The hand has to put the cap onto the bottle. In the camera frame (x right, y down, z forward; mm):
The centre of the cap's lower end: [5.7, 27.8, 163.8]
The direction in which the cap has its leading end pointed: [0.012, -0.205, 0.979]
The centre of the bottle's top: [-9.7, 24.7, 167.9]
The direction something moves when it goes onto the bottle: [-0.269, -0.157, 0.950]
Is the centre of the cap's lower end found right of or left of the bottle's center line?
right
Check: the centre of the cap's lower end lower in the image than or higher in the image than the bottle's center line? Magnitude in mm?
lower, 2.4 mm
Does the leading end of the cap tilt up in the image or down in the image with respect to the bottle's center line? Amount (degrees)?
up, 2°
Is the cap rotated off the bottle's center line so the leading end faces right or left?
right
